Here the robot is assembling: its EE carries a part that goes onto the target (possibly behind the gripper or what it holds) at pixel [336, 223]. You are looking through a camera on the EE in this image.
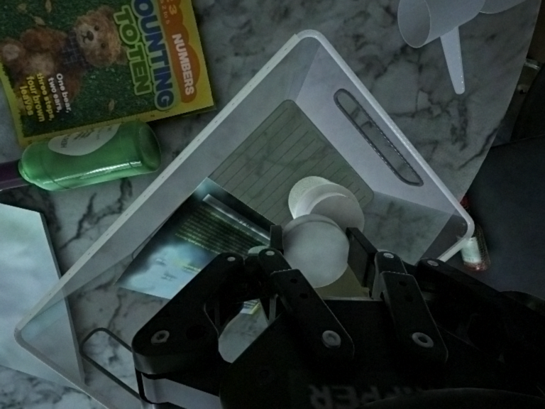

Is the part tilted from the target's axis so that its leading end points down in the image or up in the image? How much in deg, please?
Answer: 1 degree up

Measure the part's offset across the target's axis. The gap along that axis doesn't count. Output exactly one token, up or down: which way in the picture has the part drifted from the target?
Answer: down

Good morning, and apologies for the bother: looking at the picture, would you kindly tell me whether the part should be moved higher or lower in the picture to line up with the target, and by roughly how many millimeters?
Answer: Higher, by 14.8 mm

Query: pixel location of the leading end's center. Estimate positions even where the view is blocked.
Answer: [310, 246]

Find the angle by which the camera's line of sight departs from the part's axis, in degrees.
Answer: 24

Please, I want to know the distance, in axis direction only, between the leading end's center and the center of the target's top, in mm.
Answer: 4.3

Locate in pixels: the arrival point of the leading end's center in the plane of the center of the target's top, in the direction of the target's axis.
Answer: [309, 244]

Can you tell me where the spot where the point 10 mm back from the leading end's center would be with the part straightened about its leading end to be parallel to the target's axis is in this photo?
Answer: [313, 251]

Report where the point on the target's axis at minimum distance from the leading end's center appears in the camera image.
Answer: [337, 225]
